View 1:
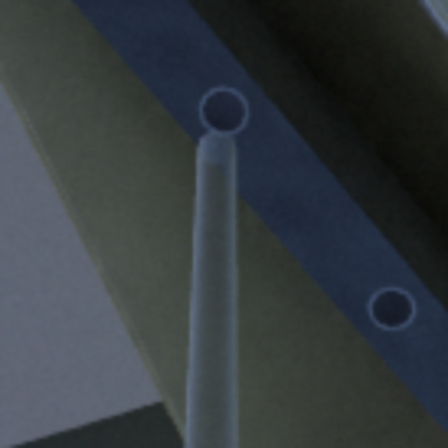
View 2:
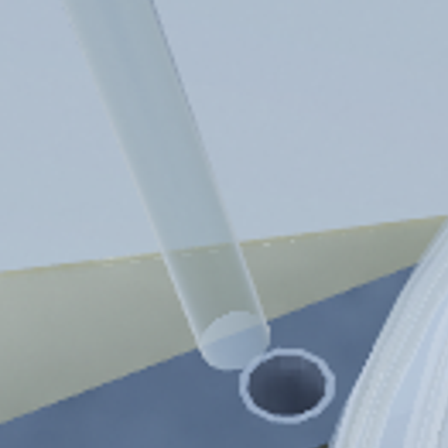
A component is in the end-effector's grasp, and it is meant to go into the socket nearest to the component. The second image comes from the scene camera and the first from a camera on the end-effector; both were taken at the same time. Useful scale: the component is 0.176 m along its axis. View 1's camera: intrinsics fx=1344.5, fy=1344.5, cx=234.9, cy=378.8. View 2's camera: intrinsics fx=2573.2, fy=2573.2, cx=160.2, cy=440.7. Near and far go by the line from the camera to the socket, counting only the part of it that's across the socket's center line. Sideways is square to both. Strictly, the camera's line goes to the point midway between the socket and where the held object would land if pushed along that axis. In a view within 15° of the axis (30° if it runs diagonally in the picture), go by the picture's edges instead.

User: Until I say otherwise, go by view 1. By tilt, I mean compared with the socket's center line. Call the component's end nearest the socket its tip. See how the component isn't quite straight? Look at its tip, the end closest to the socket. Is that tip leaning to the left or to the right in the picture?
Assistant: Left
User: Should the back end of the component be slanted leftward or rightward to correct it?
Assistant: It should be slanted leftward.
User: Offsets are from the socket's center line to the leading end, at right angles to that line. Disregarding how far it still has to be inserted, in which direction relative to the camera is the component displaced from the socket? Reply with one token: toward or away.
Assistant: away
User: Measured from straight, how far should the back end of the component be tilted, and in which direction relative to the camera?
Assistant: 6°, toward the camera
